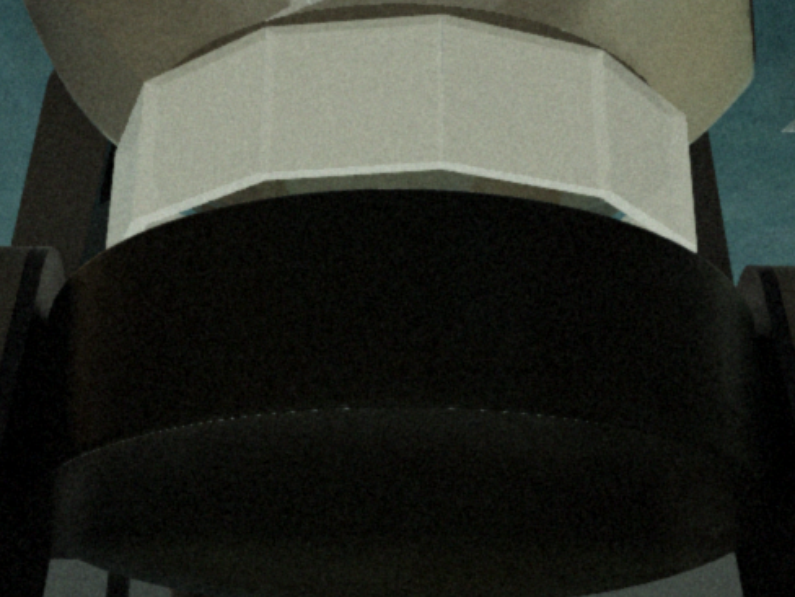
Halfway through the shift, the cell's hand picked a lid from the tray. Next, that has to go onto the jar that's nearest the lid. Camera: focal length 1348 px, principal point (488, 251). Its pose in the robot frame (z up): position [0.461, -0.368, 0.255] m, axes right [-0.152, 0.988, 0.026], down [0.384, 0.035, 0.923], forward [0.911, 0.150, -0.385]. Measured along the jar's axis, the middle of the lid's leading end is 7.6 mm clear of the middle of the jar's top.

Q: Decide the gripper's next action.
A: Tilt the lid's back end 4.2° to the far side, pivoting on its leading end. Move the lid 3.6 mm to the far side. Then push it straight on.

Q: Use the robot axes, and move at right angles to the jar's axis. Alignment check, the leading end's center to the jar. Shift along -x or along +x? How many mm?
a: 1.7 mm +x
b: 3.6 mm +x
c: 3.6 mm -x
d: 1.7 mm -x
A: b

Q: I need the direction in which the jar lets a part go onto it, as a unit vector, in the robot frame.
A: [0.00, 0.00, -1.00]

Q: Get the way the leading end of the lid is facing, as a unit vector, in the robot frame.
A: [0.07, 0.02, -1.00]

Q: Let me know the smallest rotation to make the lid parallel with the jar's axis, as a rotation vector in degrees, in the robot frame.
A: [-1, 4, 0]

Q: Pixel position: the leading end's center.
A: (406, 355)

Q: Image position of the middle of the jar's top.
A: (406, 294)

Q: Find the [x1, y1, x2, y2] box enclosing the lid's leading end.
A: [49, 186, 751, 462]

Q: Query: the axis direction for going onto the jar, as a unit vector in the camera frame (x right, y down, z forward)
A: [-0.03, -0.92, 0.38]

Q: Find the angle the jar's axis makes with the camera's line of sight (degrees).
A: 69.1°

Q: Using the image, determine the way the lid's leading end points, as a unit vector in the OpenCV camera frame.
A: [-0.02, -0.89, 0.45]

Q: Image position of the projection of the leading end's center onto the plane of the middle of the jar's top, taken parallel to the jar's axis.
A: (406, 280)

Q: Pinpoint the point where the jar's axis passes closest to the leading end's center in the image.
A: (406, 367)

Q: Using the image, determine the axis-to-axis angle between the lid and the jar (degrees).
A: 4.3°

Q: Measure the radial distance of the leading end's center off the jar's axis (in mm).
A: 3.6 mm
